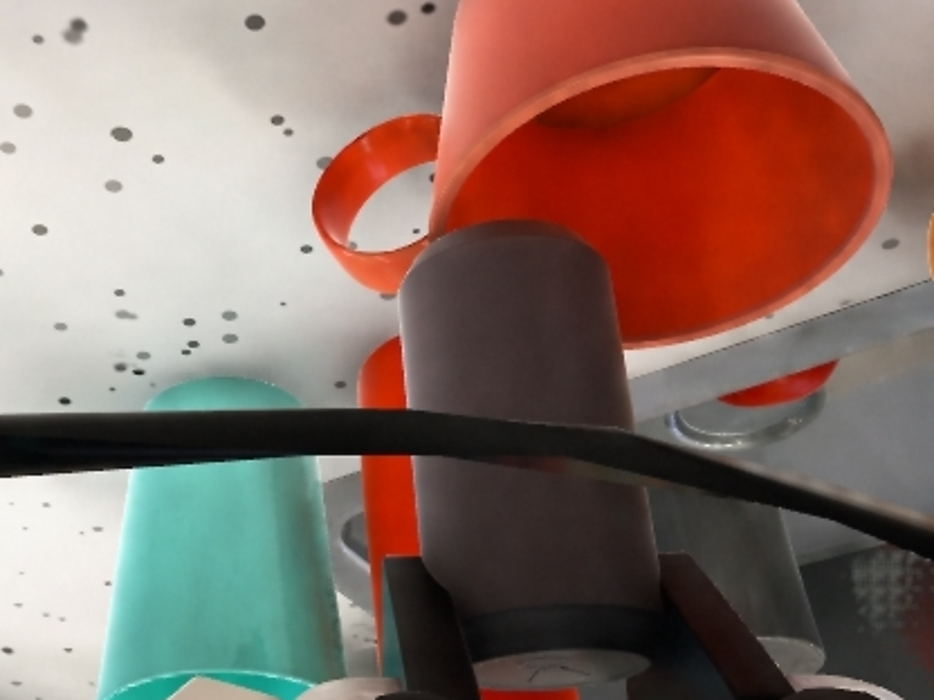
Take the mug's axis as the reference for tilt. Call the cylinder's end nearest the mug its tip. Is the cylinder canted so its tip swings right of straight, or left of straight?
Right

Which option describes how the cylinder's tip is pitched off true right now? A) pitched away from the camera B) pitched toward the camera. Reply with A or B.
B

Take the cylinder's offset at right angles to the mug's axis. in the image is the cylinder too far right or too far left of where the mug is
too far left
